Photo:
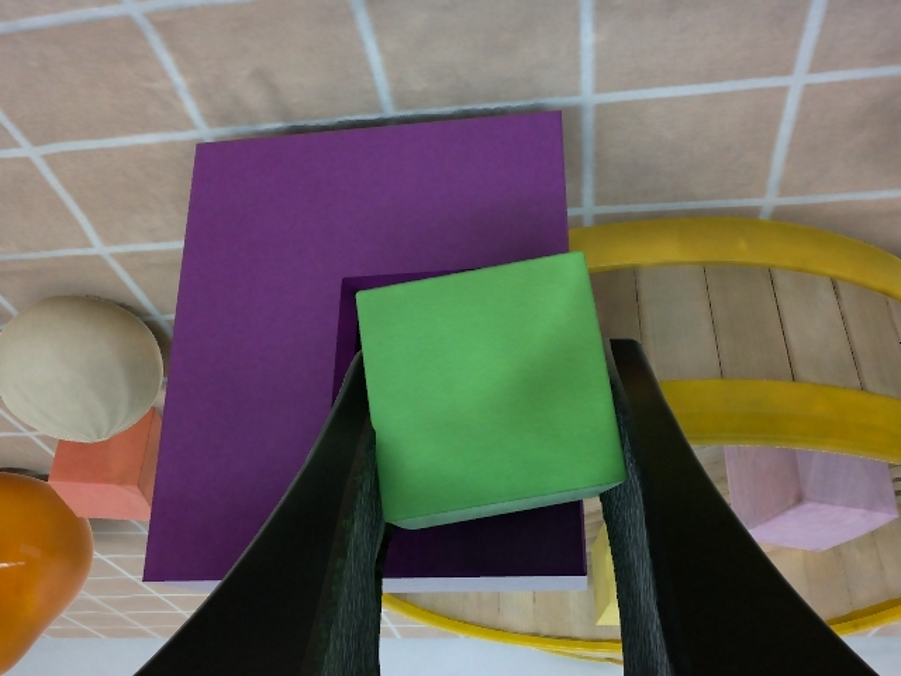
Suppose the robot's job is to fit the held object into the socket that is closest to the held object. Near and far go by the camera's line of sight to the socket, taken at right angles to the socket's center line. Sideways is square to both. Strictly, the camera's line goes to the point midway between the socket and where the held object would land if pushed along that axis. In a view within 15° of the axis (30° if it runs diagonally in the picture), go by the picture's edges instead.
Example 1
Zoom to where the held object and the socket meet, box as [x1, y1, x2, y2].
[220, 100, 770, 650]
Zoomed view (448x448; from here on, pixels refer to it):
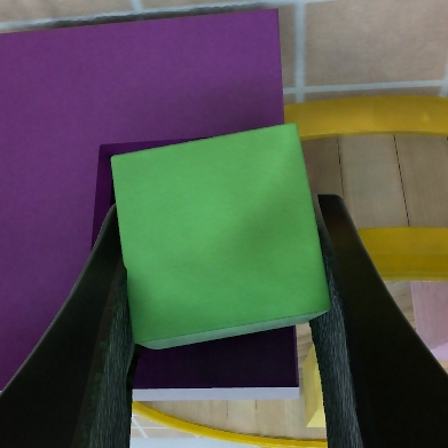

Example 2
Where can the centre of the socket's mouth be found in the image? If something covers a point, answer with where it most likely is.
[167, 207]

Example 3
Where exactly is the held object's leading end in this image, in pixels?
[222, 259]

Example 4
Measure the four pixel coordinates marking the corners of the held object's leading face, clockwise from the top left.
[133, 201], [284, 173], [317, 321], [156, 350]

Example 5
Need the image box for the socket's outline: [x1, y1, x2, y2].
[88, 134, 246, 282]

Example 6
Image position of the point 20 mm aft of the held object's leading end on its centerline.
[220, 243]

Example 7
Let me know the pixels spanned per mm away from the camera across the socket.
3.9

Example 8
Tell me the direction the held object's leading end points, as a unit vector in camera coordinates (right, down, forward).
[0.06, 0.25, 0.97]

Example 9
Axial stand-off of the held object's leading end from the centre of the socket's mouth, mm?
6.3 mm

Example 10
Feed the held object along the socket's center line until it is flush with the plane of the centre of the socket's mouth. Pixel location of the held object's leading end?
[225, 266]

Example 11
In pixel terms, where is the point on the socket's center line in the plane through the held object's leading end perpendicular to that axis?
[162, 198]

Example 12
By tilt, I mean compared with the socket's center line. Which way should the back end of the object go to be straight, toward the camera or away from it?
Away from the camera, by 7.6°.

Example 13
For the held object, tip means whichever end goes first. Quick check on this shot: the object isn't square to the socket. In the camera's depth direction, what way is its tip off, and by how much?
Away from the camera, 7.6°

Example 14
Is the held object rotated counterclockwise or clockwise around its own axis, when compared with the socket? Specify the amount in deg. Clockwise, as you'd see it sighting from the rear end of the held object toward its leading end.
9.0° counterclockwise

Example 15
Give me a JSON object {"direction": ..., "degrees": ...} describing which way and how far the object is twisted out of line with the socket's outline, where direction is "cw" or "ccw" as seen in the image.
{"direction": "ccw", "degrees": 9.0}

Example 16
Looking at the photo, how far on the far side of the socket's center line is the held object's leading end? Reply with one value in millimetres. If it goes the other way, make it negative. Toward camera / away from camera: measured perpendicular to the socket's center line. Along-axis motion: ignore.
-19.5

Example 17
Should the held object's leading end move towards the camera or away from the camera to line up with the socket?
Away

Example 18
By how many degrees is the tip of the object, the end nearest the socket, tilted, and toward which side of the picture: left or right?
2.1° to the left

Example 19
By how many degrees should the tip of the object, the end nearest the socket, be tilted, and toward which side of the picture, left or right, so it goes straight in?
2.1° to the right

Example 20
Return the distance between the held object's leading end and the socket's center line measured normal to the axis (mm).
20.5
